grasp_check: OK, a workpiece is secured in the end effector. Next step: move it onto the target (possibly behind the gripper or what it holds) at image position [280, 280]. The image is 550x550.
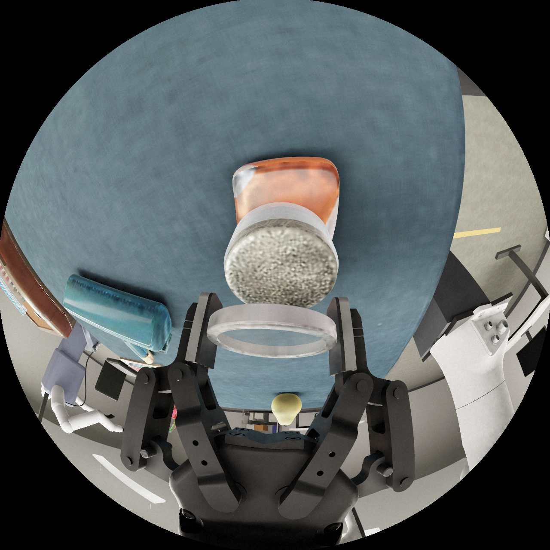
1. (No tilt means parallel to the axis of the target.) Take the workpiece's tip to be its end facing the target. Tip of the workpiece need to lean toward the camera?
No

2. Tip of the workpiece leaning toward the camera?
Yes

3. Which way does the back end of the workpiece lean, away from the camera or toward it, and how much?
Away from the camera, 13 degrees.

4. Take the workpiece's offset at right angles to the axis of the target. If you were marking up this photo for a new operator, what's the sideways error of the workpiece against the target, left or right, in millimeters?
Left, 3.1 mm

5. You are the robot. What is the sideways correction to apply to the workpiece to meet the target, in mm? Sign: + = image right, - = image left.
+3.1 mm

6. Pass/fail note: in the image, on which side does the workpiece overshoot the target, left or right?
Left

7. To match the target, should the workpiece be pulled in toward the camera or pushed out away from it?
Pulled in

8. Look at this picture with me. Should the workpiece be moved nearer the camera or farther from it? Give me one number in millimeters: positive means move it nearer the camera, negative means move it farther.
+18.8 mm

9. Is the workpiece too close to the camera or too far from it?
Too far
